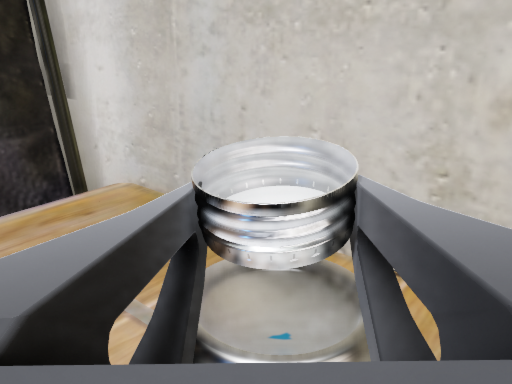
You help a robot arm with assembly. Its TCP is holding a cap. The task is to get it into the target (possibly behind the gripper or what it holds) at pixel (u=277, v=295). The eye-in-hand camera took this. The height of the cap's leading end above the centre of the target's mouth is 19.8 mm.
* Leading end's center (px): [277, 226]
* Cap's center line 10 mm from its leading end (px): [275, 191]
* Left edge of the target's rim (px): [193, 293]
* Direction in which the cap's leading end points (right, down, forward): [0.07, 0.89, 0.45]
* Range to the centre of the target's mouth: 12.1 cm
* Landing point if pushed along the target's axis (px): [276, 294]
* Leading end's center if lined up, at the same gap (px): [278, 227]
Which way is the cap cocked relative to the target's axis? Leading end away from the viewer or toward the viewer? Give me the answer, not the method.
Away
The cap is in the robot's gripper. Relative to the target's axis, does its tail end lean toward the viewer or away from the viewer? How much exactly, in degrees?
7 degrees toward
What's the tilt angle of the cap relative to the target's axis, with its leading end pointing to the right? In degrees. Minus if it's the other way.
3
